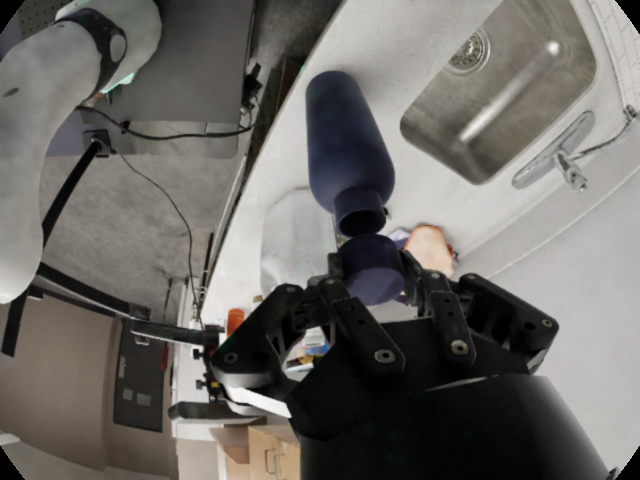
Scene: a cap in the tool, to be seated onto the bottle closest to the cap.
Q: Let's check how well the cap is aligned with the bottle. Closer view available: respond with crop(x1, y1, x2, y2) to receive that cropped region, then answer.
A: crop(290, 160, 450, 320)
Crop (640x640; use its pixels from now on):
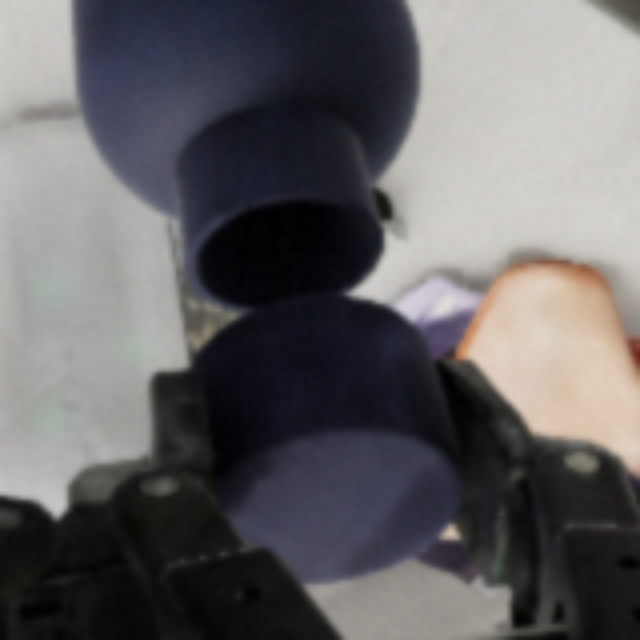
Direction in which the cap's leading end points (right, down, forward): [-0.02, -0.71, 0.71]
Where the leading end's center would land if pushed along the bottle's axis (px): [287, 263]

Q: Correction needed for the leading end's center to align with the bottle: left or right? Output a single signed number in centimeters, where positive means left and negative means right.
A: +0.01
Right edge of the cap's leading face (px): [432, 359]
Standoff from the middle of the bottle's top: 2.49 cm
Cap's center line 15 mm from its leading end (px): [321, 453]
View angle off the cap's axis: 49°
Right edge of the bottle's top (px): [385, 240]

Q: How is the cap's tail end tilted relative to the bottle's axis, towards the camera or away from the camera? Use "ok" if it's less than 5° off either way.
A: Towards

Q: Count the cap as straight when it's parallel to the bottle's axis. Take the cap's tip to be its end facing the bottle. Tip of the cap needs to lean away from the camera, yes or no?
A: No
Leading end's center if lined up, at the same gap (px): [307, 378]
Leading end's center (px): [308, 382]
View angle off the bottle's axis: 54°
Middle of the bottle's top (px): [285, 258]
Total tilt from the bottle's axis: 12°
